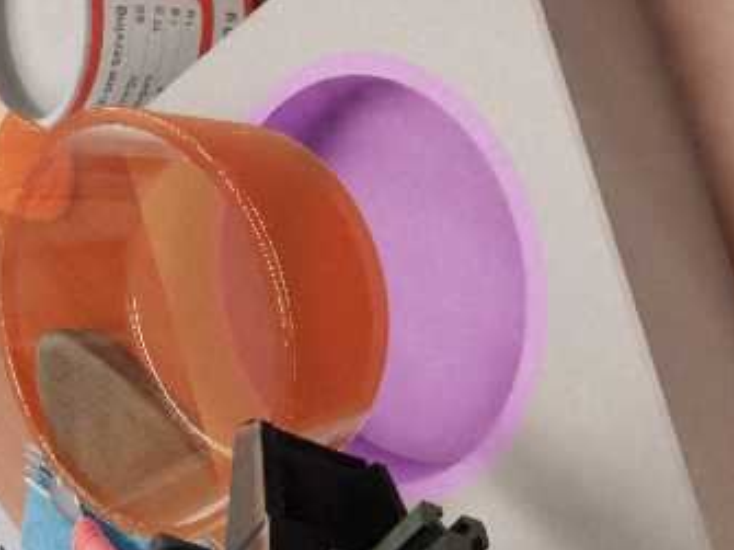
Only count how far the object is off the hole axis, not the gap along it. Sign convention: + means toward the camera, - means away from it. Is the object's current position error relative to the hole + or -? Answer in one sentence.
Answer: The error is -.

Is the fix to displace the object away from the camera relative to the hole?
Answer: No

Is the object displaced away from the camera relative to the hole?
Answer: Yes

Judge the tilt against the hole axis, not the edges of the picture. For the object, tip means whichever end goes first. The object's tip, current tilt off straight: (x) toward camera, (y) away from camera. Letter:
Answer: y

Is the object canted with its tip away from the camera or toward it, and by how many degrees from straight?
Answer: Tip away from the camera, 8°

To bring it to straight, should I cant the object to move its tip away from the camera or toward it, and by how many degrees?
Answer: Tip toward the camera, 8°
